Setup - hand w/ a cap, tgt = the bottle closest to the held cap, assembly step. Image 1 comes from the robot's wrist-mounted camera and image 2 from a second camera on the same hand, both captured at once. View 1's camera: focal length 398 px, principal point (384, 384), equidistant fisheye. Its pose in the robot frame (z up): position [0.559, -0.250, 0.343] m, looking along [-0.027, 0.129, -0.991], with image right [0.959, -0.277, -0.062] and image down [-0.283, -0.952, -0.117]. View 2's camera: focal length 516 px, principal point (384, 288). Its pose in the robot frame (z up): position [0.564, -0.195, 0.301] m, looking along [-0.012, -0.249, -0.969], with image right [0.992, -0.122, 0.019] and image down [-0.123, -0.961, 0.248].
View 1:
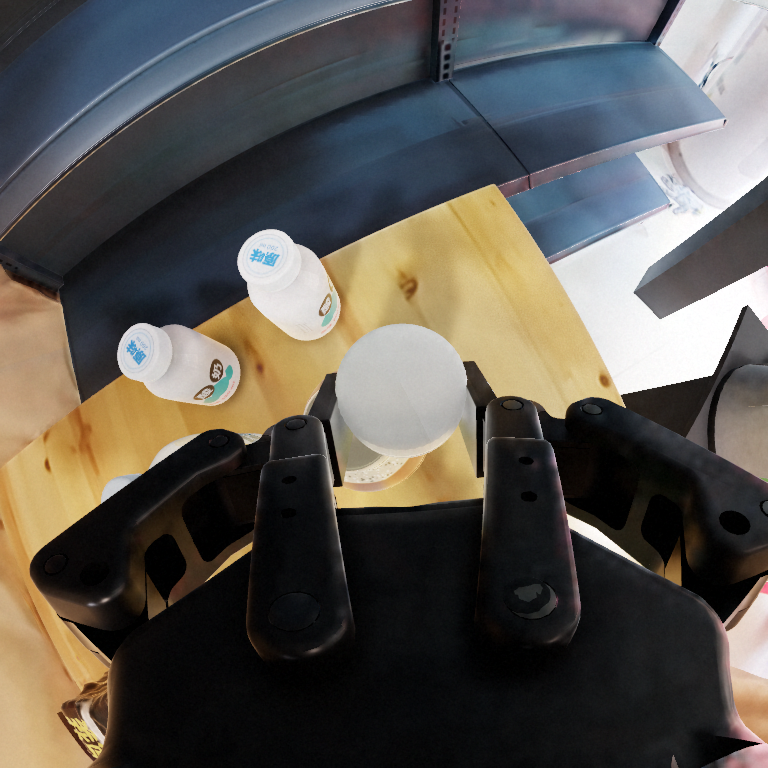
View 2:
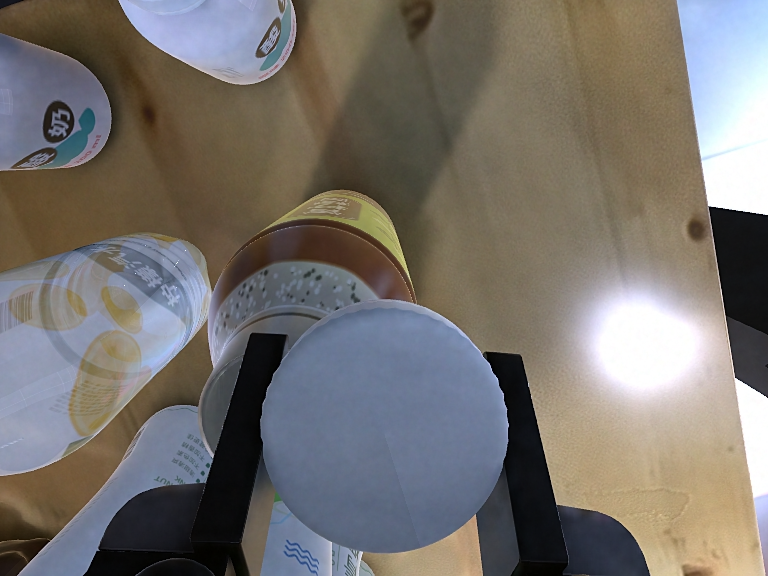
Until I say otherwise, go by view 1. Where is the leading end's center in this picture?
(403, 397)

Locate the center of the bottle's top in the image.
(348, 425)

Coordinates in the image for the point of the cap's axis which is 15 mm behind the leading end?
(400, 383)

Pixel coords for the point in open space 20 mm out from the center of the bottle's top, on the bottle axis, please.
(337, 424)

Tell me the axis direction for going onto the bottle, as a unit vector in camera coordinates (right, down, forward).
[0.06, 0.12, 0.99]

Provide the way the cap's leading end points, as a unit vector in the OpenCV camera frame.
[0.10, 0.31, 0.94]

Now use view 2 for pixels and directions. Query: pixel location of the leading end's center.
(383, 405)

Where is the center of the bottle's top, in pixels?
(281, 421)

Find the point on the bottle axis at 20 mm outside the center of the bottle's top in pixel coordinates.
(258, 484)

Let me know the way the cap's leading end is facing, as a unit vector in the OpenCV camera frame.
[-0.01, -0.05, 1.00]

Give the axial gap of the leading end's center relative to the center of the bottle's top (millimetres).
5 mm

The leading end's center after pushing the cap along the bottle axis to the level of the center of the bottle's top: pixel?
(383, 392)

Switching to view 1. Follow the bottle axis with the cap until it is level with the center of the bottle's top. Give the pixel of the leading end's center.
(403, 399)

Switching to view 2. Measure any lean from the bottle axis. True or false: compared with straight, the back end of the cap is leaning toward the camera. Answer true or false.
true

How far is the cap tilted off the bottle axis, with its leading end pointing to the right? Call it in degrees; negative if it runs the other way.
3

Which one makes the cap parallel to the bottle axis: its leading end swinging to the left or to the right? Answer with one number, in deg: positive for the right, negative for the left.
-3

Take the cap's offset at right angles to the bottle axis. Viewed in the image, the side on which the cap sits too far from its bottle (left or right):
Right

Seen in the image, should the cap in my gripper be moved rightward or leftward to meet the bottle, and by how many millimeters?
Leftward, 19 mm

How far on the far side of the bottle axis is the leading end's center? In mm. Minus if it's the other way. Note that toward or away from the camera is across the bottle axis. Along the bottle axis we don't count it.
-9
